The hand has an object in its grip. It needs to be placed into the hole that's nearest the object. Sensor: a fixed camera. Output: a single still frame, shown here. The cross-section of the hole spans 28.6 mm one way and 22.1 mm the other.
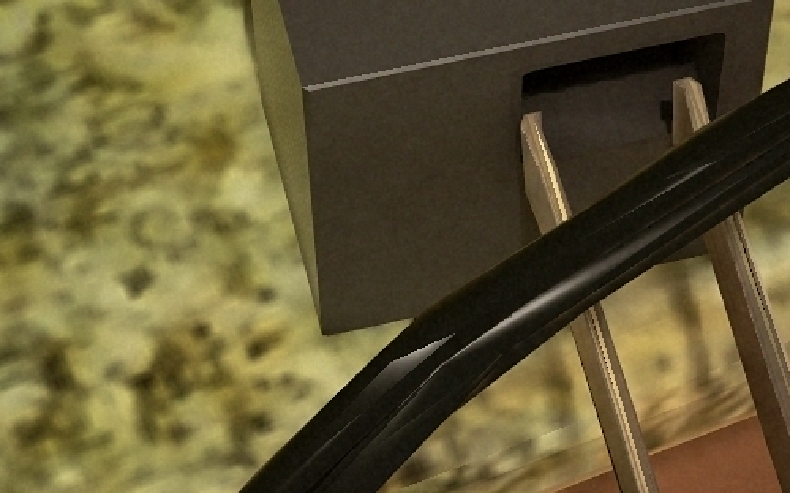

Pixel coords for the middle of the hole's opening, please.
[621, 99]

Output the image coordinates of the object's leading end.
[608, 127]

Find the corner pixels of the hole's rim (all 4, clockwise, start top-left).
[522, 72], [726, 30], [715, 124], [520, 165]

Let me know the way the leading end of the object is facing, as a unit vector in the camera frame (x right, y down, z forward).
[-0.22, -0.82, 0.54]

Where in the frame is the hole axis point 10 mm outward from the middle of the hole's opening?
[641, 157]

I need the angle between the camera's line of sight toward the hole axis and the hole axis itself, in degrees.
57 deg

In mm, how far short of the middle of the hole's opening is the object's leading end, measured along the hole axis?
2 mm

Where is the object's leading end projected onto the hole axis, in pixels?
[625, 111]

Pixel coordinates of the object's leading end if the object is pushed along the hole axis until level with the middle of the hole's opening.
[603, 114]

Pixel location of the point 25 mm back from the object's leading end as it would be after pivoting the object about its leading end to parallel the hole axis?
[658, 276]

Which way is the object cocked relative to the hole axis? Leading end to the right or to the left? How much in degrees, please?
right, 1 deg

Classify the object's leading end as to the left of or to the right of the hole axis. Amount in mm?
left, 3 mm

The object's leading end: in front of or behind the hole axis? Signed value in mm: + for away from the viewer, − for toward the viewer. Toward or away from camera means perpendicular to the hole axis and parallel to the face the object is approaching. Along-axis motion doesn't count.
+2

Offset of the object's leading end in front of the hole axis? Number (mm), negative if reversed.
-2

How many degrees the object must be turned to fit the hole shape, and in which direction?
3° clockwise

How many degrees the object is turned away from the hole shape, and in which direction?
3° counterclockwise

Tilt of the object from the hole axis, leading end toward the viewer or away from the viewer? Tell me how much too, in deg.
toward, 1 deg
